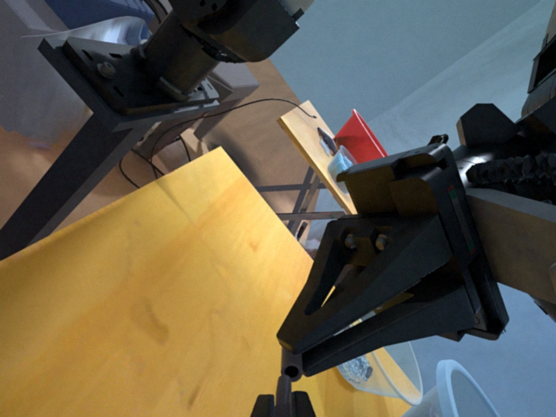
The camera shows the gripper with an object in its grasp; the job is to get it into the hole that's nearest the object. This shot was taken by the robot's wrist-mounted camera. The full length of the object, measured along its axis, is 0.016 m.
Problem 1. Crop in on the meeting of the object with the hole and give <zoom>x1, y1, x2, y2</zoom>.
<zoom>220, 267, 370, 417</zoom>
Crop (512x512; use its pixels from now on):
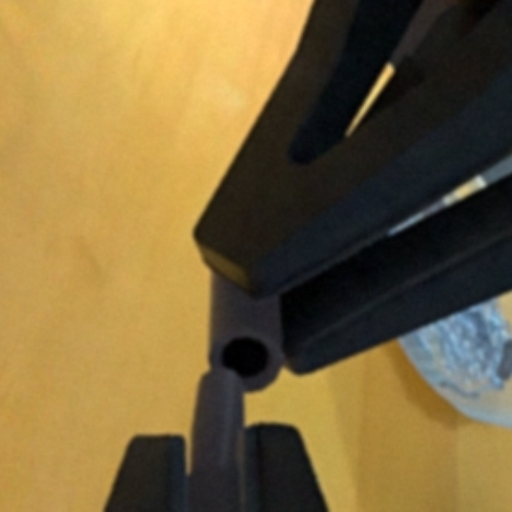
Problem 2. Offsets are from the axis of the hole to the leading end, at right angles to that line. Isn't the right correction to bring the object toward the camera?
No
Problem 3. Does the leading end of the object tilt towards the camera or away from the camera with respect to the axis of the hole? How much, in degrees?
0°
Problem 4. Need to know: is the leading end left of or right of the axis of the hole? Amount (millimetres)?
left, 2.5 mm
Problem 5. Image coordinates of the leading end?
(220, 387)
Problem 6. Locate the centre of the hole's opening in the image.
(245, 361)
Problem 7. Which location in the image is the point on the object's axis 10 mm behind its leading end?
(215, 473)
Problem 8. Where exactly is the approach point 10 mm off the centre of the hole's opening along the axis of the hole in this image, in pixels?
(244, 431)
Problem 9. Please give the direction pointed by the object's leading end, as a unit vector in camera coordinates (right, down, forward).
[0.06, -0.20, 0.98]
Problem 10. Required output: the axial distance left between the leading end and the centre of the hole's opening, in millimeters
14.5 mm
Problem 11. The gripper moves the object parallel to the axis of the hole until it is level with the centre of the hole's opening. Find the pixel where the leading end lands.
(224, 289)
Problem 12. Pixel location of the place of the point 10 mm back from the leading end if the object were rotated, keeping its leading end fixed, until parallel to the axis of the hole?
(217, 472)
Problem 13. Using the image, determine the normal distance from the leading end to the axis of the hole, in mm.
9.3 mm
